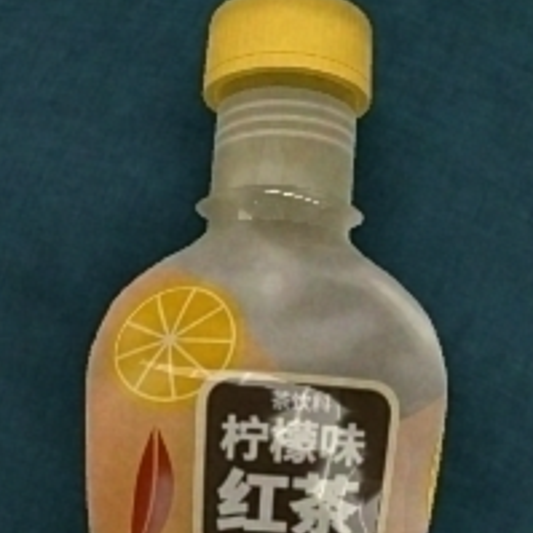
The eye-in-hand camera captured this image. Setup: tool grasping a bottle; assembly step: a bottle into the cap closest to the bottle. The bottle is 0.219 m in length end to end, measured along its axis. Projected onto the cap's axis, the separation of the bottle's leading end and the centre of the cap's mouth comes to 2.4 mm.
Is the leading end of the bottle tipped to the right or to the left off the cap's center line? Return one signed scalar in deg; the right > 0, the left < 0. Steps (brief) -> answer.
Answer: Leading end at (287, 115)
50 mm back along its center line: (268, 364)
If it were straight, that would be at (274, 364)
The difference has a component of 5.2 px to the left
At about 5.44 px/mm, that's 5.2 / 5.44 = 1.0 mm
Its tail end leans asin(1.0 / 50) = 1° that way, so its leading end points to the right
Final answer: 1
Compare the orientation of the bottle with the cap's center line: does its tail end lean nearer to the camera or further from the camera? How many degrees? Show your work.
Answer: If it were straight, the bottle would be seen about 67° from end-on
It's seen about 66° from end-on
Its tail end leans 67 - 66 = 1° nearer to the camera, so its leading end points further from the camera
Final answer: nearer, 1 degree
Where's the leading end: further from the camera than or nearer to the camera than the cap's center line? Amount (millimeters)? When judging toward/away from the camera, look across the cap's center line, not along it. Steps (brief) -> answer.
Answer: Leading end at (287, 115), cap at (286, 101)
Gap along the axis ≈ 2.4 mm
Pushed straight in, it lands at (287, 104)
Its miss has a component of 3.4 px further from the camera
Scale that way ≈ 1.99 px/mm
Offset = 3.4 / 1.99 = 1.7 mm
Final answer: further, 1.7 mm
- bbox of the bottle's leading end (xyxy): [217, 86, 356, 139]
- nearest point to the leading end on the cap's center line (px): (285, 111)
